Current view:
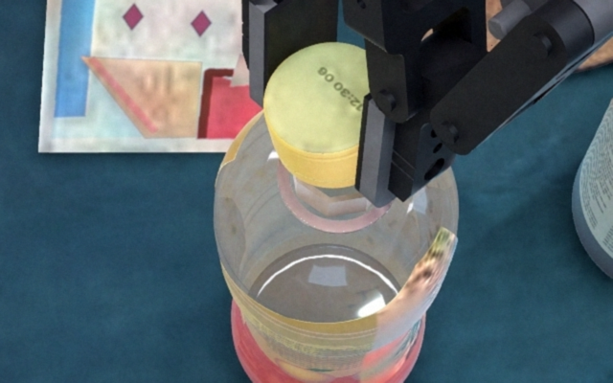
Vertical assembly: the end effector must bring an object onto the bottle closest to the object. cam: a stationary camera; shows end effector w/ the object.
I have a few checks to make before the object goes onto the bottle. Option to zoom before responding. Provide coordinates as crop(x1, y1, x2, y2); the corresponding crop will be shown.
crop(240, 30, 460, 250)
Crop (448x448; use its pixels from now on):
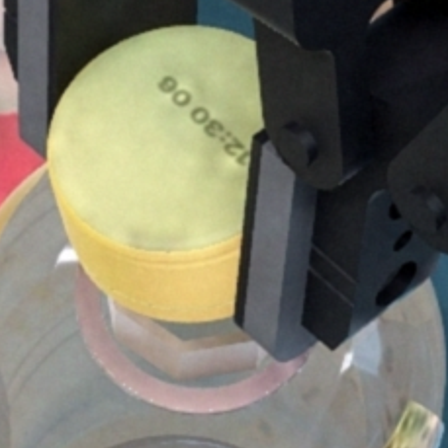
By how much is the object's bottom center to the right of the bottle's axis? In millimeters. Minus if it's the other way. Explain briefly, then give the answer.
Bottom at (197, 207), bottle at (203, 255)
Gap along the axis ≈ 24.2 mm
Pushed straight on, it lands at (194, 267)
Its miss has a component of 8.6 px to the left
Scale that way ≈ 8.27 px/mm
Offset = 8.6 / 8.27 = 1.0 mm
Final answer: -1.0
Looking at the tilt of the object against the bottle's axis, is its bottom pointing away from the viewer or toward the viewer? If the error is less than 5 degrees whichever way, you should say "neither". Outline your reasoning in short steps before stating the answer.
Bottom at (197, 207)
10 mm back along its center line: (186, 165)
If it were straight, that would be at (199, 181)
The difference has a component of 15.1 px away from the viewer
At about 8.39 px/mm, that's 15.1 / 8.39 = 1.8 mm
Its rear end leans asin(1.8 / 10) = 10° that way, so its bottom points toward the viewer
Final answer: toward
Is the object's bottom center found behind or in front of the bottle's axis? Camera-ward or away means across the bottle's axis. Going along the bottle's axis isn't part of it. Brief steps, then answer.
Bottom at (197, 207), bottle at (203, 255)
Gap along the axis ≈ 24.2 mm
Pushed straight on, it lands at (194, 267)
Its miss has a component of 12.7 px toward the viewer
Scale that way ≈ 7.89 px/mm
Offset = 12.7 / 7.89 = 1.6 mm
Final answer: in front
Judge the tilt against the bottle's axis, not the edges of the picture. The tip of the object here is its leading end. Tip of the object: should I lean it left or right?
Left.
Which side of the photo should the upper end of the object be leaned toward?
The right.
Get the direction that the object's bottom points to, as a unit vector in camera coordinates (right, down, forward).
[0.15, 0.45, 0.88]
